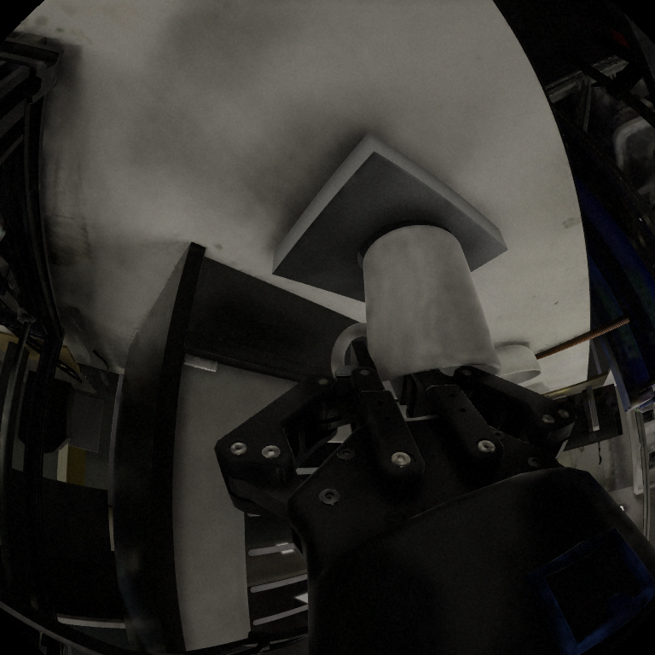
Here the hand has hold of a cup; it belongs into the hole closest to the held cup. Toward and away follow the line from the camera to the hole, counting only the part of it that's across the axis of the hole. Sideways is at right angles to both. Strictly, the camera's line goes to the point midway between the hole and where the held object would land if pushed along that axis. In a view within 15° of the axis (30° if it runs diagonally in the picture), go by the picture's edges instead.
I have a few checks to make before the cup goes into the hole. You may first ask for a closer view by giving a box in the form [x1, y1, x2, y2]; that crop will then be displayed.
[310, 180, 550, 420]
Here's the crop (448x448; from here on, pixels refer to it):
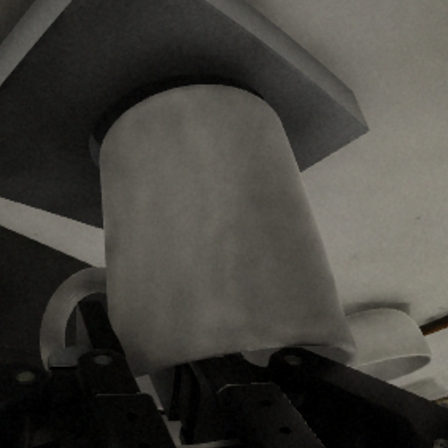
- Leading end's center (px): x=190, y=141
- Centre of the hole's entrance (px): x=182, y=140
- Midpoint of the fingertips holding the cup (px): x=121, y=328
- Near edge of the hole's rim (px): x=167, y=76
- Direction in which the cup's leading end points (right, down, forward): [-0.03, -0.91, 0.41]
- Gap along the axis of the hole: 6.9 mm
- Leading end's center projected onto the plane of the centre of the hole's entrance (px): x=186, y=126
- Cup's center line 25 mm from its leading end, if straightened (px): x=203, y=204
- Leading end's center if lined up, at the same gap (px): x=186, y=156
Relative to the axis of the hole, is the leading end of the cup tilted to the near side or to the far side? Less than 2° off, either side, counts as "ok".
ok
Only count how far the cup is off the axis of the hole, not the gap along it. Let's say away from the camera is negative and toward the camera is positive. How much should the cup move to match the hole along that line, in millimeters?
-7.8 mm
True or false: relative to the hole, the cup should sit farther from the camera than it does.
True
